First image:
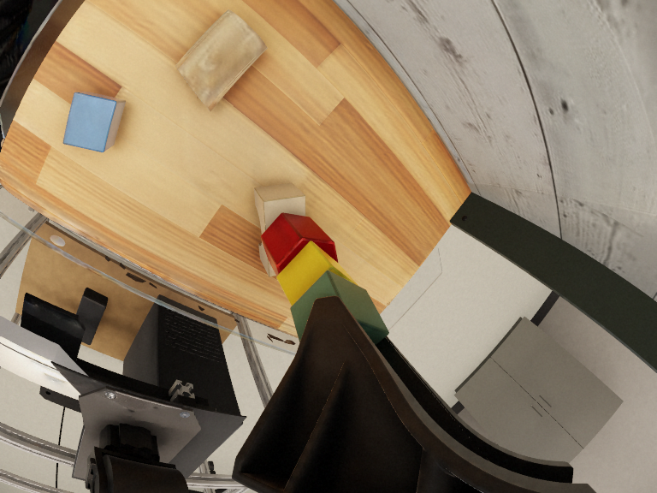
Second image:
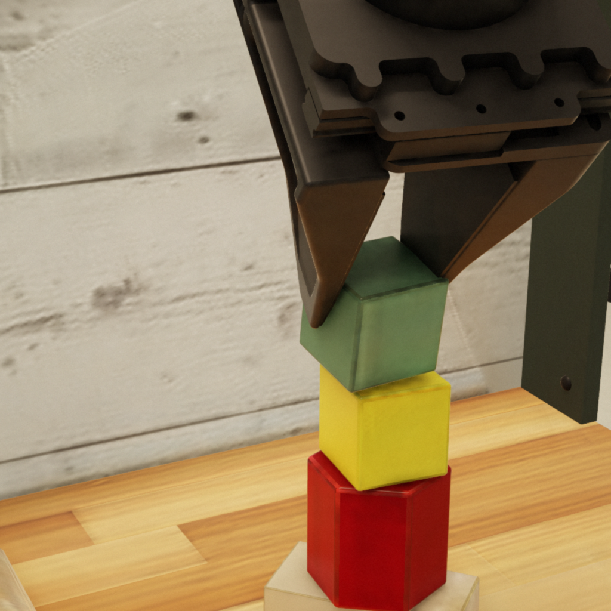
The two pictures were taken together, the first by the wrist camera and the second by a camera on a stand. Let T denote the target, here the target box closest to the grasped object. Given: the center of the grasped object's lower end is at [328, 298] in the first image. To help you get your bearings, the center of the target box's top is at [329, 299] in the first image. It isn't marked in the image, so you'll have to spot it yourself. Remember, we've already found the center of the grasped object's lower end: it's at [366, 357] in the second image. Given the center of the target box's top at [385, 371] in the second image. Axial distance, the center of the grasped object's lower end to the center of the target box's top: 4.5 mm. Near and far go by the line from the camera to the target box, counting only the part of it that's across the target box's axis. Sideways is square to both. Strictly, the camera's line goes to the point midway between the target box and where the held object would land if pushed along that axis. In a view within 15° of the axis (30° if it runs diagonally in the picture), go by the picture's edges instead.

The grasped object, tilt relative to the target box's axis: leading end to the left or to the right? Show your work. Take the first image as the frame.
Leading end at [328, 298]
10 mm back along its center line: [334, 313]
If it were straight, that would be at [337, 310]
The difference has a component of 3.6 px to the left
At about 2.1 px/mm, that's 3.6 / 2.1 = 1.7 mm
Its rear end leans asin(1.7 / 10) = 10° that way, so its leading end points to the right
Answer: Right
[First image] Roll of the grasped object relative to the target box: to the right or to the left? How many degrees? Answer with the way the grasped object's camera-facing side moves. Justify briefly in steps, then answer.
Across its leading end, its midline runs from [310, 315] to [348, 279]
Matched to the target box, that would run from [307, 314] to [350, 281]
So it's rolled about 9° to the left
Answer: Left, 9°
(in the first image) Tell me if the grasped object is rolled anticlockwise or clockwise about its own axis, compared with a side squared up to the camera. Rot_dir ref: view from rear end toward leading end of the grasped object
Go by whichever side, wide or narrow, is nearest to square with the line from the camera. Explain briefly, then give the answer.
Across its leading end, its midline runs from [310, 315] to [348, 279]
Square to the camera, that would run from [302, 309] to [355, 287]
So it's rolled about 32° anticlockwise
Answer: Anticlockwise
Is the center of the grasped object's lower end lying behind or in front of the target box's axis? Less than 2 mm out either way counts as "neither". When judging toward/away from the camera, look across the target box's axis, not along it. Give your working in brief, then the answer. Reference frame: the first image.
The first image: leading end at [328, 298], target box at [329, 299]
The second image: leading end at [366, 357], target box at [385, 371]
Let g be the gap along the axis, d the offset away from the first image's camera, and s the offset to the right in the first image
s ≈ -0.1 mm
In the first image it looks -0.5 mm out along the axis: 0.72 g + 0.69 d = -0.5
In the second image it looks -5.3 mm across the axis (right is positive): 0.98 d - 0.19 s = -5.3
Solving: g = 4.5 mm, d = -5.4 mm
Answer: In front
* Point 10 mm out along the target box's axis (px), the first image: [337, 310]
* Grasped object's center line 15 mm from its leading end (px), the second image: [372, 312]
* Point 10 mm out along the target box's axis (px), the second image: [385, 338]
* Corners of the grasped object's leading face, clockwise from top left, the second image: [297, 343], [382, 323], [437, 371], [350, 395]
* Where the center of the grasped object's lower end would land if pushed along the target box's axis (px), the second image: [366, 372]
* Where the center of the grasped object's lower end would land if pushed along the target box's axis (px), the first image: [324, 293]
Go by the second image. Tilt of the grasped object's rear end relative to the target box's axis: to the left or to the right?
Right
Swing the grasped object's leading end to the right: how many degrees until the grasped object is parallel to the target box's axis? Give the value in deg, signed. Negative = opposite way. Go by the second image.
5
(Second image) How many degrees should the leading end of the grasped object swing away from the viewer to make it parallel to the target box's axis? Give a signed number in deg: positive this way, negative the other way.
-9
